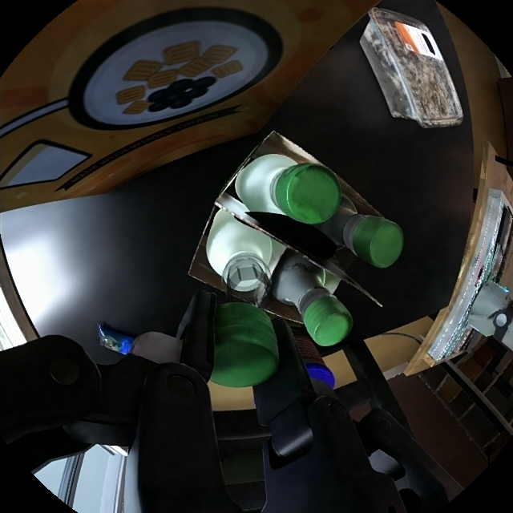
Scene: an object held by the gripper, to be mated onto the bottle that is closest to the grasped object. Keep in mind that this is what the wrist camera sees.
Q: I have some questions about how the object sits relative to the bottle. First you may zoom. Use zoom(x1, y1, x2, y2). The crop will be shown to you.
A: zoom(170, 230, 310, 370)
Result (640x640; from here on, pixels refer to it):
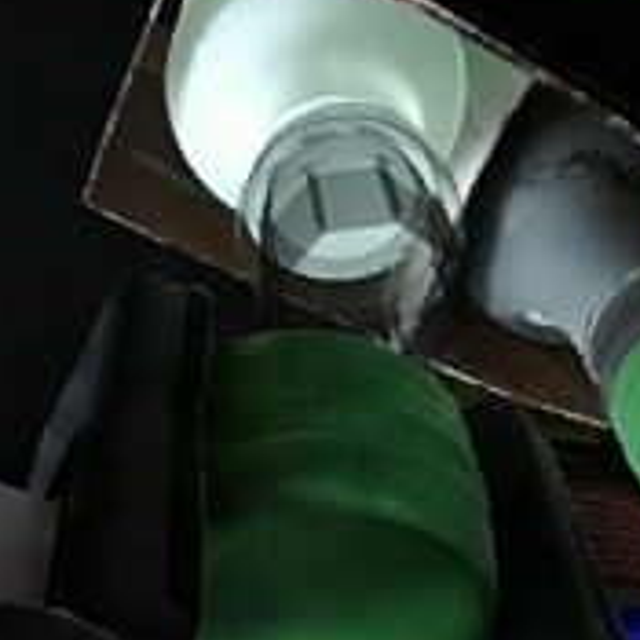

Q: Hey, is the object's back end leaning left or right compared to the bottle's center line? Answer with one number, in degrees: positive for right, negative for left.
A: -2.6

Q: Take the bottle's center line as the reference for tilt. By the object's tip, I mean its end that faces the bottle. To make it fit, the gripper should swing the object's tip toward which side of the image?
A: Left

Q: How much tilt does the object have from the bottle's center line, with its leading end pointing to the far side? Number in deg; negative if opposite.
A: -4.0

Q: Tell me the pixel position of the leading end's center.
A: (303, 451)

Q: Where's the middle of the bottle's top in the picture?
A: (369, 305)

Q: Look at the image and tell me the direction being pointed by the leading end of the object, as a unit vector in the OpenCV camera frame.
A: [-0.11, -0.41, 0.90]

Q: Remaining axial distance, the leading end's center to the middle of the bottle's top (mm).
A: 21 mm

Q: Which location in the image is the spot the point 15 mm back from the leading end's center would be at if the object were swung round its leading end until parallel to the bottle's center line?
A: (320, 590)

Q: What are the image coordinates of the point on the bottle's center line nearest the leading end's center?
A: (402, 440)
